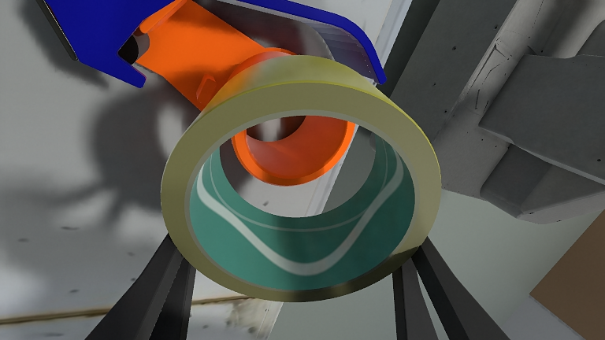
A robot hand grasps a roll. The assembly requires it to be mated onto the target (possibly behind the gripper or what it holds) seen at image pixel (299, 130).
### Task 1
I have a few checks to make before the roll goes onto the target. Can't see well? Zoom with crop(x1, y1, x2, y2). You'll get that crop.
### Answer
crop(160, 10, 440, 290)
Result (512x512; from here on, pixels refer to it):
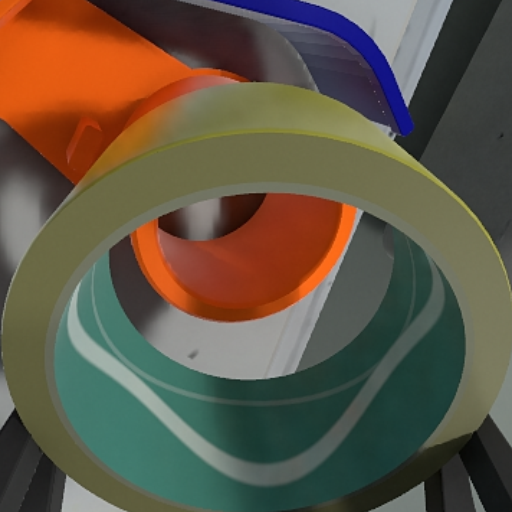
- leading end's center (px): [253, 271]
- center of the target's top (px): [254, 221]
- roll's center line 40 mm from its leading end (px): [262, 368]
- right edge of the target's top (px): [359, 206]
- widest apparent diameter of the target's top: 243 px
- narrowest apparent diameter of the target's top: 213 px
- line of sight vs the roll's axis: 29°
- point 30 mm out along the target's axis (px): [296, 261]
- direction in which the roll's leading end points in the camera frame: [-0.05, -0.52, 0.85]
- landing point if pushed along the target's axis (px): [227, 239]
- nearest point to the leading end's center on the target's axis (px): [284, 250]
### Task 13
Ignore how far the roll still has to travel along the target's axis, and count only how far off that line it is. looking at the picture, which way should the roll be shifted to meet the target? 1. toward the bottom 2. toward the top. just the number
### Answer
2
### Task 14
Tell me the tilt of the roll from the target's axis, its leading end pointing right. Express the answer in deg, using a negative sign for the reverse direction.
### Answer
18
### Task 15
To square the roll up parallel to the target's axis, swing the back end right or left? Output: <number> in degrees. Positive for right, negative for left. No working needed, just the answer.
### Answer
18
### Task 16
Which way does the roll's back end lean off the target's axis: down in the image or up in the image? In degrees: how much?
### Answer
down, 1°
